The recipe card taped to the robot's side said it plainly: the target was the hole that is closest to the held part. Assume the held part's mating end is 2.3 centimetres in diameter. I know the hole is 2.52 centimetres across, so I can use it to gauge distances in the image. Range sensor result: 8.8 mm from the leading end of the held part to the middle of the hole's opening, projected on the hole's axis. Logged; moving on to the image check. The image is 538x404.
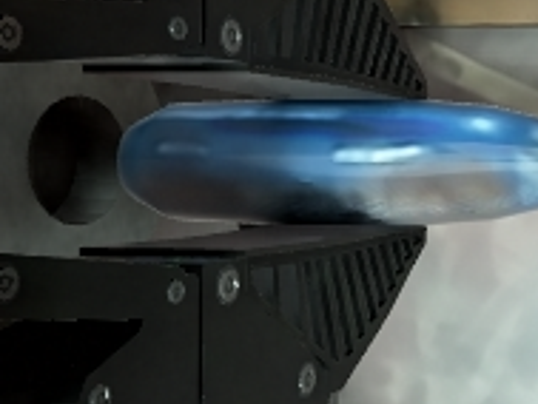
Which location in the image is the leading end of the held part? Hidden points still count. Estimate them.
[137, 160]
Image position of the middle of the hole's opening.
[80, 160]
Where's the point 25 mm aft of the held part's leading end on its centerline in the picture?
[259, 162]
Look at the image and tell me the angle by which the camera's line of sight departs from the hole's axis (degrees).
50.0
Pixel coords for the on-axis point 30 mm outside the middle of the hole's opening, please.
[224, 162]
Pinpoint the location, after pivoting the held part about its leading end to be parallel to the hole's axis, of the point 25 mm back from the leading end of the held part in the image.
[256, 162]
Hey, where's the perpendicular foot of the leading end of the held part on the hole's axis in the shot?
[122, 160]
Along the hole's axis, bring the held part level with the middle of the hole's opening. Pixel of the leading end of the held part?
[97, 160]
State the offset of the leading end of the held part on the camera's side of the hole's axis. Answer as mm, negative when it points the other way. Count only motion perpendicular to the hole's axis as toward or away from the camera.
-4
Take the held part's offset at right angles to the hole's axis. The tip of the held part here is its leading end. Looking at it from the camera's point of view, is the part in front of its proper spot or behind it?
behind
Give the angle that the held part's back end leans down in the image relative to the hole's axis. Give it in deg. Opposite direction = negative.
+0.2
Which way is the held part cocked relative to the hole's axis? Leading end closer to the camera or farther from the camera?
closer
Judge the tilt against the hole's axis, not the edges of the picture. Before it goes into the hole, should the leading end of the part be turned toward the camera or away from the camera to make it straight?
away
